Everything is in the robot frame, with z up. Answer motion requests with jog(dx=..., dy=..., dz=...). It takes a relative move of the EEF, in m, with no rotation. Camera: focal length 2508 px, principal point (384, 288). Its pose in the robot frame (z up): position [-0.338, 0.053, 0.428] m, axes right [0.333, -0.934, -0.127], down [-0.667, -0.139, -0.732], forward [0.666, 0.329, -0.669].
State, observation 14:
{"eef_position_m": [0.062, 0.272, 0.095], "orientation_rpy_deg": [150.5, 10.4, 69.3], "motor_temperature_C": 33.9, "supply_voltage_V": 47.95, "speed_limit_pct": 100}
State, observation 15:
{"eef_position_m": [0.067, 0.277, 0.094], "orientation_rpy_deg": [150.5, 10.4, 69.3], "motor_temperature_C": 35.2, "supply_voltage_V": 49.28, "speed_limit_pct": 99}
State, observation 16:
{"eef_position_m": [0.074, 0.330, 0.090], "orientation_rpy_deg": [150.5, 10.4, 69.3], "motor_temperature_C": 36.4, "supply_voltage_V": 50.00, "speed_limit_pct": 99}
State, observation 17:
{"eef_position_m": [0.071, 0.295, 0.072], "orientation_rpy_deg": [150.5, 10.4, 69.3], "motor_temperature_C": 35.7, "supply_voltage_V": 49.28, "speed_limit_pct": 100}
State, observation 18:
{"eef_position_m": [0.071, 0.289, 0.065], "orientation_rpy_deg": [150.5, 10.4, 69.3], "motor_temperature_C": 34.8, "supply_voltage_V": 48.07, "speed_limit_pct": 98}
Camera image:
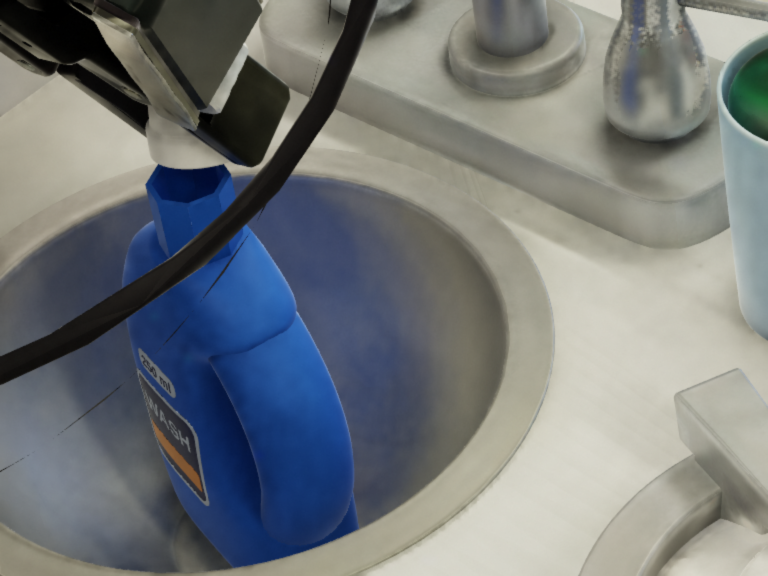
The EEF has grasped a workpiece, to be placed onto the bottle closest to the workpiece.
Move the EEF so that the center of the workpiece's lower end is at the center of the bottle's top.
jog(dx=-0.007, dy=0.002, dz=-0.004)
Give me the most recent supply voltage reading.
48.07 V
